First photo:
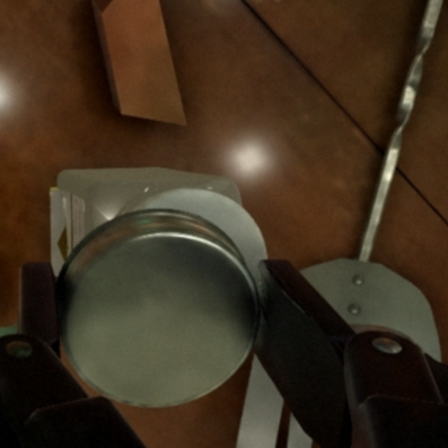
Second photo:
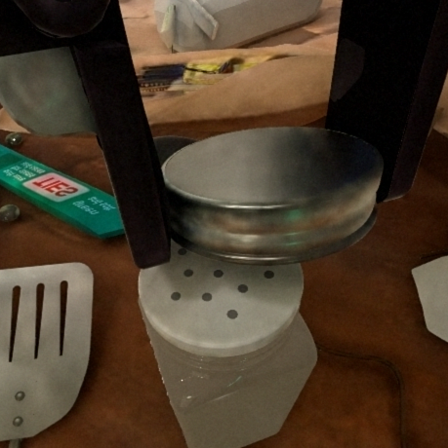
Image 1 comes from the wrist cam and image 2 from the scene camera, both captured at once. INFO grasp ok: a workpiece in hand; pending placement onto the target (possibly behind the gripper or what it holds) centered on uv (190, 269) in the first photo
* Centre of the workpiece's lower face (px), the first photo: (151, 300)
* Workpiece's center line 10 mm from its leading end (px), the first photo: (159, 321)
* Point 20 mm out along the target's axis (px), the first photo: (219, 286)
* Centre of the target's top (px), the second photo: (217, 271)
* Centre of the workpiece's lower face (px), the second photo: (260, 207)
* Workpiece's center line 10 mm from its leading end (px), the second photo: (262, 163)
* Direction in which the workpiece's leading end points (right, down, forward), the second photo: [0.15, 0.78, 0.61]
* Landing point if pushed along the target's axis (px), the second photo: (257, 242)
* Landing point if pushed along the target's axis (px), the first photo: (139, 290)
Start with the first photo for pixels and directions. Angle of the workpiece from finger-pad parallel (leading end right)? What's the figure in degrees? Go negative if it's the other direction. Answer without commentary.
0
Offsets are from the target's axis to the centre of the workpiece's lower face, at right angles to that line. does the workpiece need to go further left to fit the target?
no
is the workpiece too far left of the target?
yes
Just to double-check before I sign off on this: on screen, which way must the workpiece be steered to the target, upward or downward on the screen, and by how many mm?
Upward, 5 mm
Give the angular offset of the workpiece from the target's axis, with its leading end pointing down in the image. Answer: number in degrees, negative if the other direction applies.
-14
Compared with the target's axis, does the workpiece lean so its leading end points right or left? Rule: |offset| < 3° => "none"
Right
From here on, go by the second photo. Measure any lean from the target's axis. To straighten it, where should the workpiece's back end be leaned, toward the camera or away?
It should be leaned toward the camera.
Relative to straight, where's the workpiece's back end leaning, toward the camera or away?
It's leaning away from the camera.
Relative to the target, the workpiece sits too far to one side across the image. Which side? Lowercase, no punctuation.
right
